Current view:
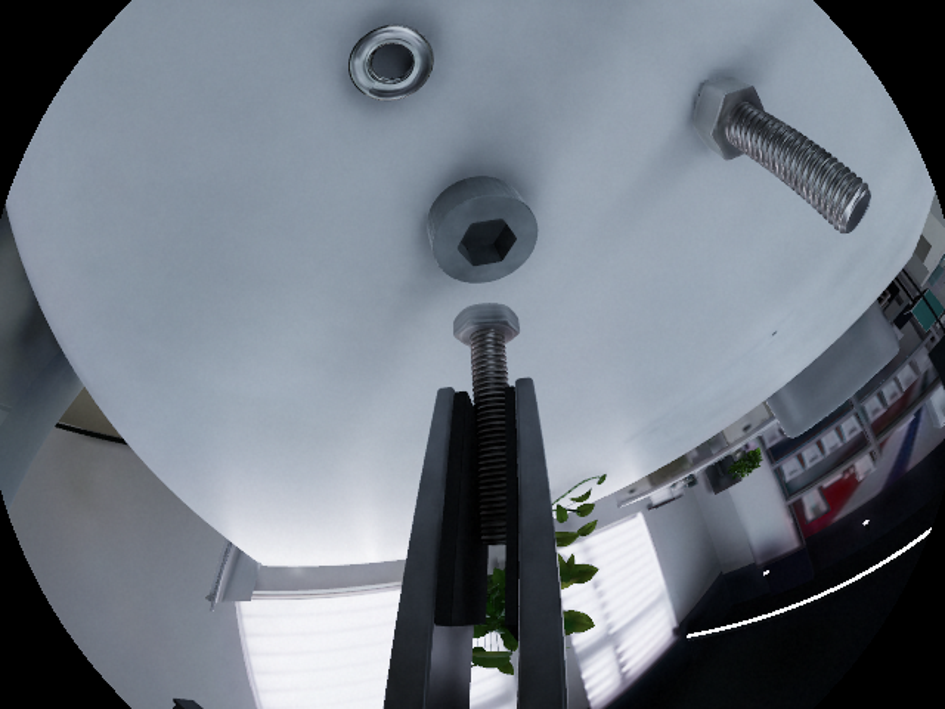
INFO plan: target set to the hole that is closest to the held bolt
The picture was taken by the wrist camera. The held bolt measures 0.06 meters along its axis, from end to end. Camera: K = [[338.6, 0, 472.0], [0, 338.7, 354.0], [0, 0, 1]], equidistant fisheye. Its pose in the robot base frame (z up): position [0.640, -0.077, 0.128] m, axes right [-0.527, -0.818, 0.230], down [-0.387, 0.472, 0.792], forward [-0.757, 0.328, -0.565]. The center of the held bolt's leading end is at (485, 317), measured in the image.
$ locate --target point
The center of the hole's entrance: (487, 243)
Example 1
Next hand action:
Swing the held bolt's back end 14° right and 9° closer to the camera, pivoting on its leading end. Move the held bolt 9 mm right and 7 mm closer to the camera. Then slide it straight in.
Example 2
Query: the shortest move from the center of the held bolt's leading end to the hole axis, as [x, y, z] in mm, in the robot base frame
[4.2, -10.1, 0.0]
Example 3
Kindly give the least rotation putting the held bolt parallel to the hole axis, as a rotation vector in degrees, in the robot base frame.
[15, 5, 0]
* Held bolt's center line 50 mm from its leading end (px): (498, 503)
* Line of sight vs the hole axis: 39°
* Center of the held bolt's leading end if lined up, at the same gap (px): (509, 291)
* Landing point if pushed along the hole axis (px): (468, 268)
